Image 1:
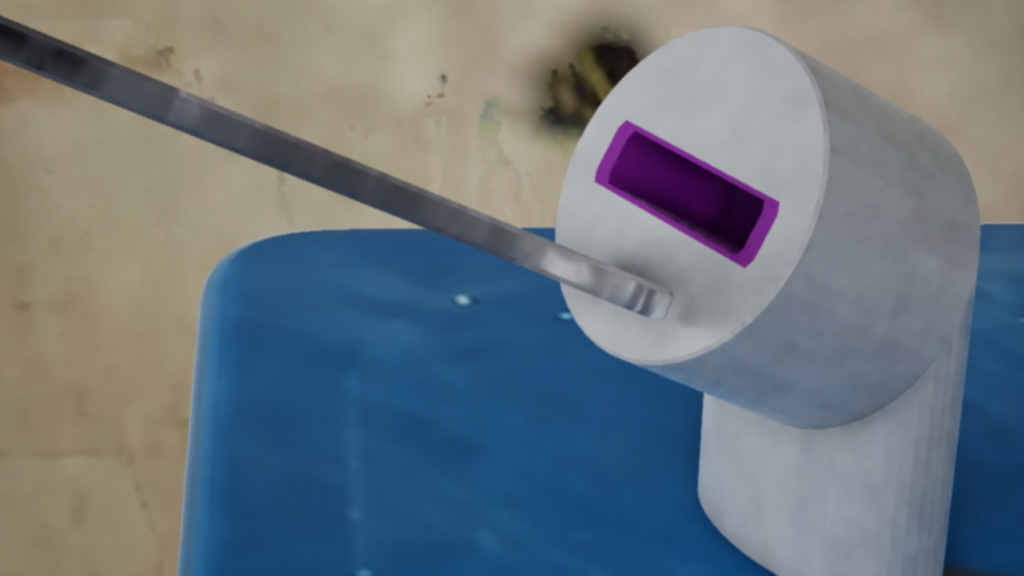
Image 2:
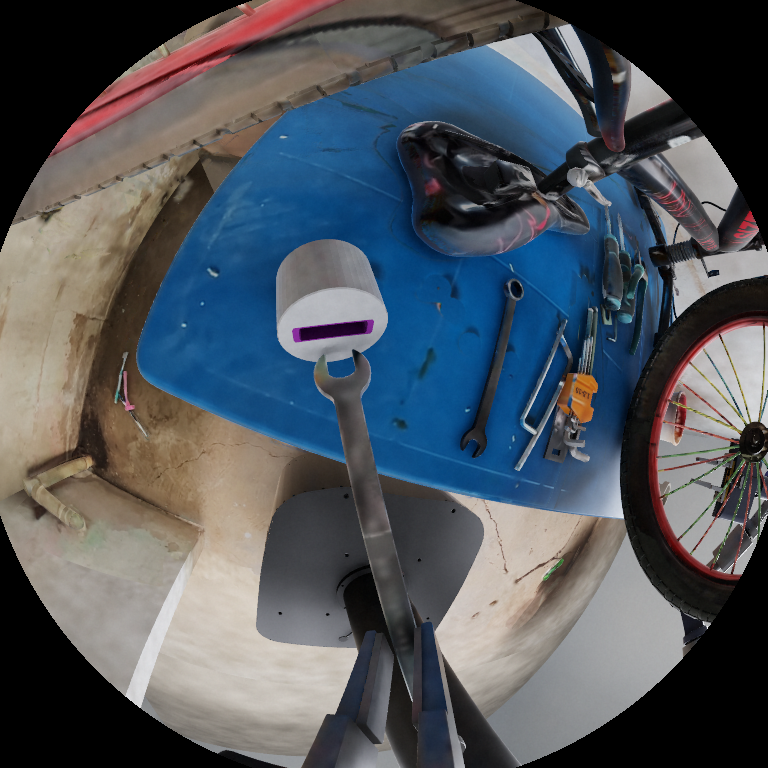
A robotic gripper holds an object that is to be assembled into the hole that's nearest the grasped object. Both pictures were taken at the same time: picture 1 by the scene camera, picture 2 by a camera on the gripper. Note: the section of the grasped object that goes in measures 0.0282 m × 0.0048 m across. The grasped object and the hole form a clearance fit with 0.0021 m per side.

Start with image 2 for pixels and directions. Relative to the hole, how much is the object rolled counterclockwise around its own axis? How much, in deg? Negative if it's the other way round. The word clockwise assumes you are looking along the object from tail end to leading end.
6
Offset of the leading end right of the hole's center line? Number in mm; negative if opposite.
0.3
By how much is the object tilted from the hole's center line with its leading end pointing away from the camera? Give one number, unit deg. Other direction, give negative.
-1
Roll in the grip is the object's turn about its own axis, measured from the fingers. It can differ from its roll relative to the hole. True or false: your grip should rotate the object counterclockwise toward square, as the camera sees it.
True
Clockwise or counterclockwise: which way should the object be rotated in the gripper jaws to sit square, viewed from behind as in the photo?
Counterclockwise
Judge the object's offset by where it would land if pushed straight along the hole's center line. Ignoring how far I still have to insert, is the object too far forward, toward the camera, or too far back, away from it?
It's too far back.
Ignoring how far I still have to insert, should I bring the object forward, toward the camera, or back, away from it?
I should bring it forward.
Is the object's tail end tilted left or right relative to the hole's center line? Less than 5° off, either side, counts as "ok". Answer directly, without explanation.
ok
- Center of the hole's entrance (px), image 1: (683, 191)
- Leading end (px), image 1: (634, 292)
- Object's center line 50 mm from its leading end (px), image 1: (381, 190)
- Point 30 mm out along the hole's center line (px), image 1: (544, 124)
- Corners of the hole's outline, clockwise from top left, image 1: (632, 129), (767, 202), (738, 257), (605, 181)
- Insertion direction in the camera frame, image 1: [0.69, 0.29, 0.66]
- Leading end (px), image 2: (338, 353)
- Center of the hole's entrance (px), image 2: (333, 330)
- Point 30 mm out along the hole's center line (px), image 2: (344, 386)
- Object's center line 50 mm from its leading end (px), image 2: (357, 448)
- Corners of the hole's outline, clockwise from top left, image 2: (298, 328), (368, 320), (366, 333), (299, 341)
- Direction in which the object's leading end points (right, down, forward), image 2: [-0.23, -0.88, 0.43]
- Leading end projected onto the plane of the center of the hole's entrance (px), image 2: (338, 350)
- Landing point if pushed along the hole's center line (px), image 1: (642, 296)
